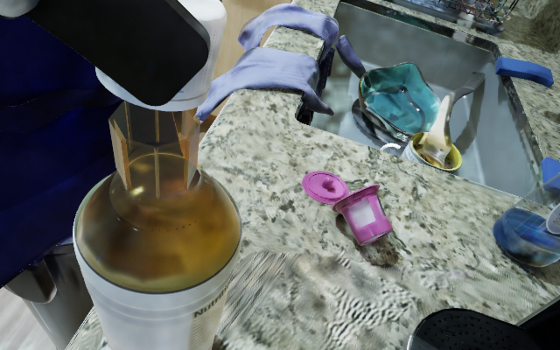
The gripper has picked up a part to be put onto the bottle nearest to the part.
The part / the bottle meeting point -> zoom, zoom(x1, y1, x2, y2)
zoom(60, 0, 260, 200)
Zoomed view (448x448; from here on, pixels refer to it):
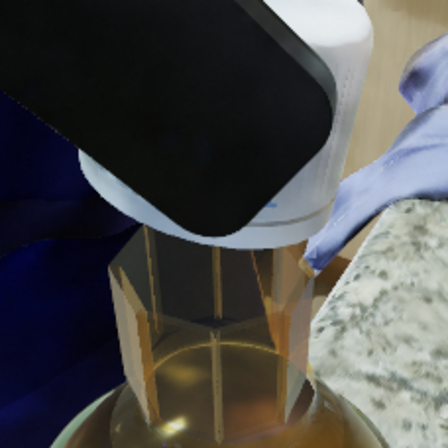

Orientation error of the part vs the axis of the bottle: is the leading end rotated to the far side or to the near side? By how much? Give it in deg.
Near side, 4.1°

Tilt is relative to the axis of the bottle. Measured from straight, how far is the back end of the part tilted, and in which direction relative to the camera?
4.1°, away from the camera

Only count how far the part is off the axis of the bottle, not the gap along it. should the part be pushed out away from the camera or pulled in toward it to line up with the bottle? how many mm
pulled in toward the camera, 2 mm

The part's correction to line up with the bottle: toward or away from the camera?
Toward
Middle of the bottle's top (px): (215,268)
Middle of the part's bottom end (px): (213,176)
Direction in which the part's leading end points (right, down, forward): [-0.34, 0.72, 0.61]
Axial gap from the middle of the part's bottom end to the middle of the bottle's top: 13 mm
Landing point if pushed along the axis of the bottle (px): (215,257)
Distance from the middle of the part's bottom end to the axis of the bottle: 2 mm
